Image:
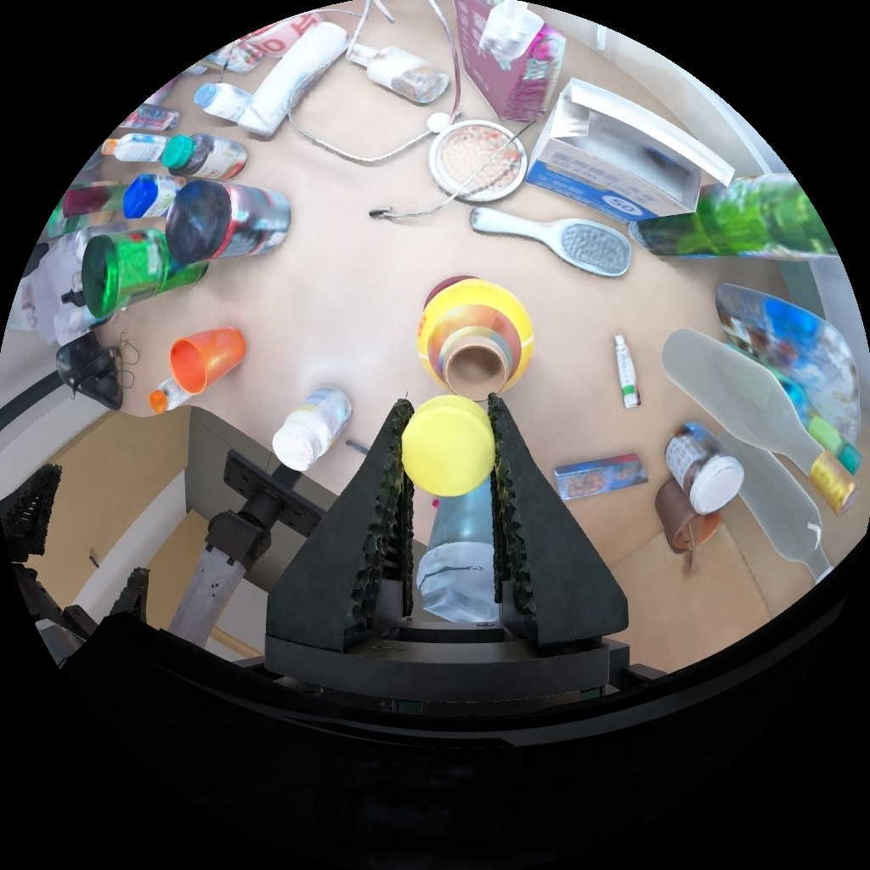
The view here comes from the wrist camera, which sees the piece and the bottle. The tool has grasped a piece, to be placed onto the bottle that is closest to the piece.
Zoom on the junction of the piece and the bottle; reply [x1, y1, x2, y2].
[380, 310, 570, 500]
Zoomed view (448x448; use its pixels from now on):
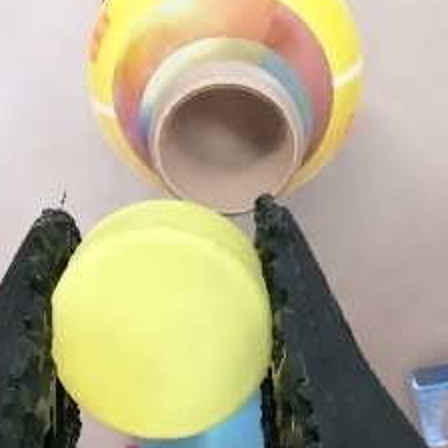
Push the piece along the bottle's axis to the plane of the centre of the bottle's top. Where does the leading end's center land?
(176, 228)
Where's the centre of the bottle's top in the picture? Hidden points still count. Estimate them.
(226, 150)
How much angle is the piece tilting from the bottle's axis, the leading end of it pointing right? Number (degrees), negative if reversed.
0
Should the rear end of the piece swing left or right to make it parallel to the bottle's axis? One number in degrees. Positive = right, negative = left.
0
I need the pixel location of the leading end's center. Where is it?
(166, 299)
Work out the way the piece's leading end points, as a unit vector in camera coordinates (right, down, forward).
[0.11, -0.32, 0.94]
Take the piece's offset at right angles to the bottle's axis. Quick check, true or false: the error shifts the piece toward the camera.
False
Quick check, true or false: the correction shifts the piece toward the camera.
True
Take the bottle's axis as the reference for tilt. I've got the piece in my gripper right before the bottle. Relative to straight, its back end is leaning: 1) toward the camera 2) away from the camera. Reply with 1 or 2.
1
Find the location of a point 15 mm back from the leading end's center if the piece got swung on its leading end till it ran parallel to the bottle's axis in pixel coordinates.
(157, 359)
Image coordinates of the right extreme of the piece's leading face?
(268, 309)
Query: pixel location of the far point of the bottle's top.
(219, 217)
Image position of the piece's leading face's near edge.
(174, 199)
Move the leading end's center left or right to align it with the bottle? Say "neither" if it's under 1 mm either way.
right
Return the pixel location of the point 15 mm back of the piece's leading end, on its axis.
(159, 337)
